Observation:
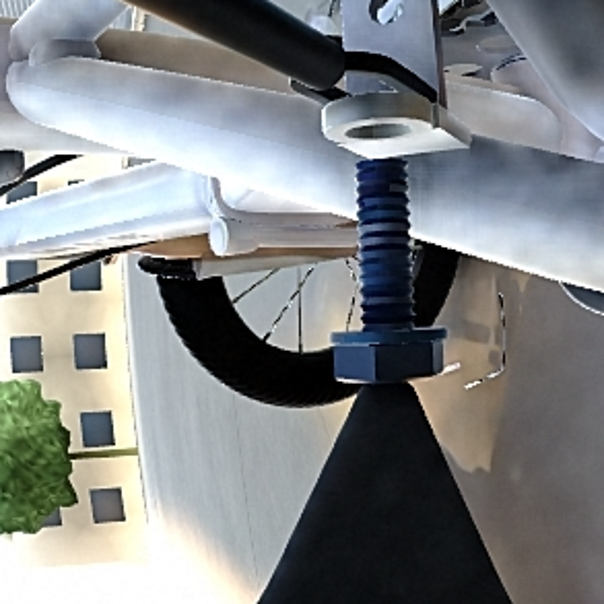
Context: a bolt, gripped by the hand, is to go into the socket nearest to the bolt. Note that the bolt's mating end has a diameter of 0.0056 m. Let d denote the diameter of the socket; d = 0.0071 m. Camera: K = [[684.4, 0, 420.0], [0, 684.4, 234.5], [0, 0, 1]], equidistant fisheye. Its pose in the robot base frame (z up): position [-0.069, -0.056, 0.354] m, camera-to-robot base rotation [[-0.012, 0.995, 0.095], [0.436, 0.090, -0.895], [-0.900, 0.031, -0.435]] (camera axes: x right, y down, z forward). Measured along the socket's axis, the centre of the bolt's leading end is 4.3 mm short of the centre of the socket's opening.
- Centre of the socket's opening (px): [378, 131]

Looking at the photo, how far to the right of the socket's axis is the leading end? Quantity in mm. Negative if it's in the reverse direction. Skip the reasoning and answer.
0.1

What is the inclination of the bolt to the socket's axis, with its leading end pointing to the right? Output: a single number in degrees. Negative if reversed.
1

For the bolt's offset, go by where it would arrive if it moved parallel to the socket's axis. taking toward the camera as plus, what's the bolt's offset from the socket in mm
+3.2 mm
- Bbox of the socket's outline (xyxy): [345, 123, 411, 139]

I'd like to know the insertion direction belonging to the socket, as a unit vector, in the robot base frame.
[-0.98, -0.20, -0.02]
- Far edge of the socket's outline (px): [378, 139]
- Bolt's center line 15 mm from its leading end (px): [387, 310]

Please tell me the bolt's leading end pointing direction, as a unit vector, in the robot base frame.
[-0.98, -0.22, -0.04]
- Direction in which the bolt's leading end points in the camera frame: [-0.05, -0.99, 0.12]
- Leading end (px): [381, 164]

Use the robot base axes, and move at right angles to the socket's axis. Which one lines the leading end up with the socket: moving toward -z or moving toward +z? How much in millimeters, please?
1.1 mm -z
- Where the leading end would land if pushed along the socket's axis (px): [379, 124]
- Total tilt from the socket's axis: 2 deg
